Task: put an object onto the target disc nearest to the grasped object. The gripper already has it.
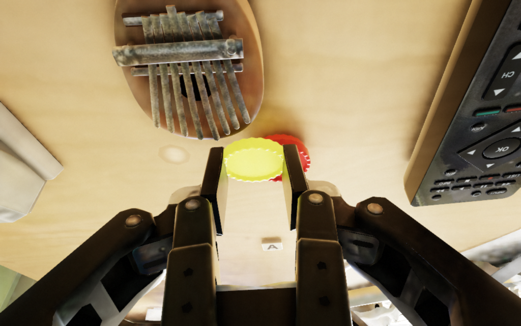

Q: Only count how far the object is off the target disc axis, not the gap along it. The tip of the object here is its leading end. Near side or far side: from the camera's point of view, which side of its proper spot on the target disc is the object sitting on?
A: Near side
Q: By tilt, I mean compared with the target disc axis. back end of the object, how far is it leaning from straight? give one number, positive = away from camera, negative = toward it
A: +5.7°
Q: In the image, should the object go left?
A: No
